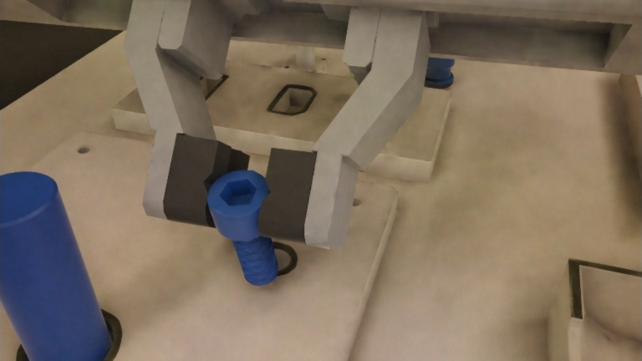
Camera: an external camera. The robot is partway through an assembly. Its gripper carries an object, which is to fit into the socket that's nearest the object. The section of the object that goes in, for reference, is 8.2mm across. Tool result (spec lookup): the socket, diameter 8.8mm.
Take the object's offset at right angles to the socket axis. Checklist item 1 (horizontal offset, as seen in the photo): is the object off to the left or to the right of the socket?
Left
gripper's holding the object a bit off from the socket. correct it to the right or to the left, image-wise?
to the right
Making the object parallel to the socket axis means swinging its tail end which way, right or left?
right
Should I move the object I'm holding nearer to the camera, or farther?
I should move it farther.
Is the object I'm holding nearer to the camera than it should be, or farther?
It's nearer than it should be.
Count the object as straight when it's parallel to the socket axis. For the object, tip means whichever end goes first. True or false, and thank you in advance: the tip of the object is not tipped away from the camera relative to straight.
False
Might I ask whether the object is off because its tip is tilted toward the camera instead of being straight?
No
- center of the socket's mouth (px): (272, 258)
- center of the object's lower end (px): (261, 272)
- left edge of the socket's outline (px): (254, 260)
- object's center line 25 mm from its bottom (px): (241, 202)
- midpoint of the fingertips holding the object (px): (243, 238)
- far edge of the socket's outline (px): (271, 246)
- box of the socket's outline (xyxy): [255, 246, 290, 271]
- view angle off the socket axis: 46 deg
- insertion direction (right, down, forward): [0.01, 0.81, 0.59]
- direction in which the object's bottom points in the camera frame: [0.09, 0.68, 0.72]
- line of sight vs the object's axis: 36 deg
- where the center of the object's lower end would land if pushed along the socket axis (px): (263, 284)
